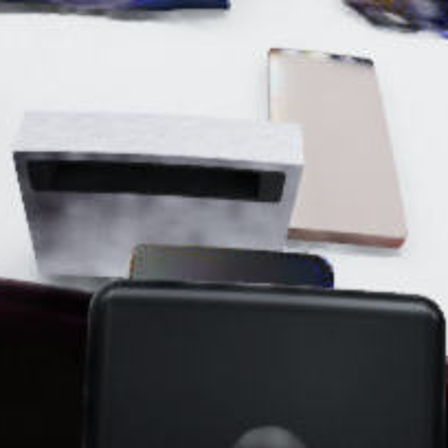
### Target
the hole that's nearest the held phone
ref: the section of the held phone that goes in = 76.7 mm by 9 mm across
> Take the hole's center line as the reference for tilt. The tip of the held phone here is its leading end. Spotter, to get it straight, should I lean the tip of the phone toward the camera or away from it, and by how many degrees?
Away from the camera, 7°
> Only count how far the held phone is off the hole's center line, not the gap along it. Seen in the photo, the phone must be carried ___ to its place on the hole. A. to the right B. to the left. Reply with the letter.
B
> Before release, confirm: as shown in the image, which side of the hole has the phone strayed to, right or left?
Right
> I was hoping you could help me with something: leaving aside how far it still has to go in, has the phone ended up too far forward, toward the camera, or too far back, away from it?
back
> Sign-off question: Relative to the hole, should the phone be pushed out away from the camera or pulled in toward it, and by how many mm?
In toward the camera, 9 mm
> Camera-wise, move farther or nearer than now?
Nearer
